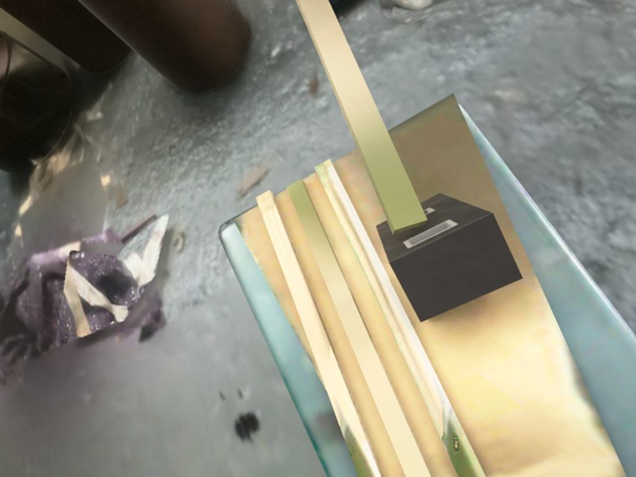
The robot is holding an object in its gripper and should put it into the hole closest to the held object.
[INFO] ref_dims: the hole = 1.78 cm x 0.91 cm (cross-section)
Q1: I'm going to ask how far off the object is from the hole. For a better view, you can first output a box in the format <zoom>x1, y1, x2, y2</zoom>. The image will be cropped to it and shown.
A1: <zoom>330, 100, 480, 250</zoom>
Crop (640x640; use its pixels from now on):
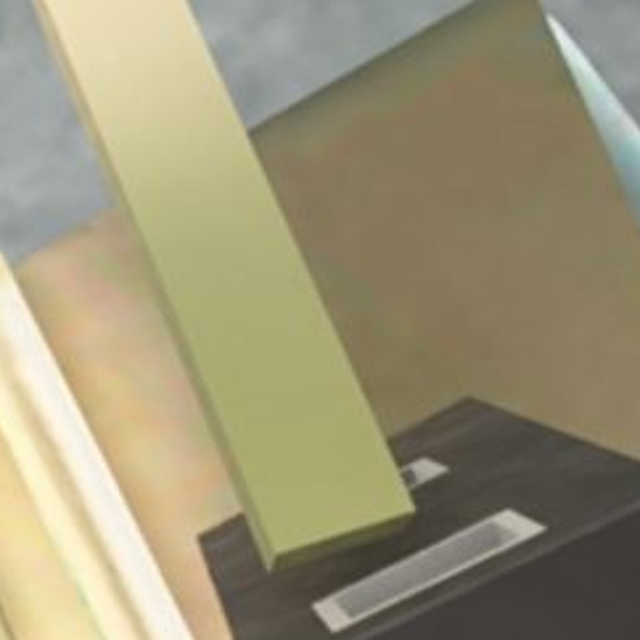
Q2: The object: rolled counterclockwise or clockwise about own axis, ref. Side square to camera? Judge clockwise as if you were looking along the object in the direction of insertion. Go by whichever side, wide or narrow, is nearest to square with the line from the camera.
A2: Counterclockwise
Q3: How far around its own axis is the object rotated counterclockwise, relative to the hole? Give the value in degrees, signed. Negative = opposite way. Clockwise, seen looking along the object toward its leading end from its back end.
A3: 10
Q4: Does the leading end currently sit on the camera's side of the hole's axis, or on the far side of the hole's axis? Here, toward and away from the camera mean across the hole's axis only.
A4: Far side
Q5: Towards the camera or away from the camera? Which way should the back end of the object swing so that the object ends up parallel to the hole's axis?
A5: Towards
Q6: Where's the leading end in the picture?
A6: (342, 546)
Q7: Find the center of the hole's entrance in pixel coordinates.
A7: (422, 569)
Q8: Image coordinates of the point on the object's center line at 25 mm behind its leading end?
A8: (250, 334)
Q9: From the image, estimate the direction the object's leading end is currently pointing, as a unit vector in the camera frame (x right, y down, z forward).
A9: [0.31, 0.91, -0.27]
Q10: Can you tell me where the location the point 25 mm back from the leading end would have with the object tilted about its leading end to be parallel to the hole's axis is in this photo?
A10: (230, 327)
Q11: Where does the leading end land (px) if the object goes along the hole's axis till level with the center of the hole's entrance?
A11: (363, 587)
